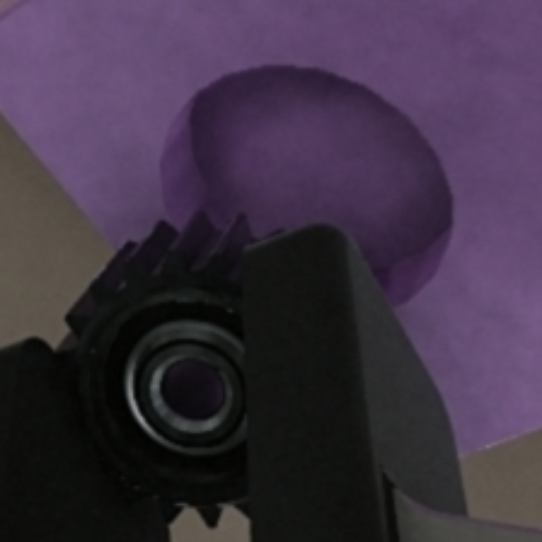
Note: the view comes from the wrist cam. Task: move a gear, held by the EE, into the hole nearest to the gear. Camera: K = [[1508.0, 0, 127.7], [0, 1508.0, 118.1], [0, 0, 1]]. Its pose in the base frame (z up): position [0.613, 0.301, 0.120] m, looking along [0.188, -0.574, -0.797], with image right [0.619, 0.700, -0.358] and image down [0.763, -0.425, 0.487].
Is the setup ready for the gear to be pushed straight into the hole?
Not yet. Tilt the gear's rear end 19.4° to the far side, pivoting on its leading end. Shift the gear 0.7 mm right and 10.9 mm to the near side. Then push it straight in.

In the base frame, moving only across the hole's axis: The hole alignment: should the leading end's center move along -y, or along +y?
+y

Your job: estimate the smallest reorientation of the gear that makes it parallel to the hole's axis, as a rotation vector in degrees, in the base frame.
[17, 10, 0]

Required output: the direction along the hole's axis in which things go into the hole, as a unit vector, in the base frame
[0.00, 0.00, -1.00]
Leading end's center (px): (220, 336)
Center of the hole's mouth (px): (301, 199)
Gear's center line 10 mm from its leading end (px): (194, 387)
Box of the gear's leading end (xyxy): [91, 208, 354, 460]
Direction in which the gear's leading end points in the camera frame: [0.24, -0.21, 0.95]
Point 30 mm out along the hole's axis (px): (160, 479)
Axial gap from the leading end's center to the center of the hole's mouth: 5.2 mm
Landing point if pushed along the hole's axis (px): (241, 296)
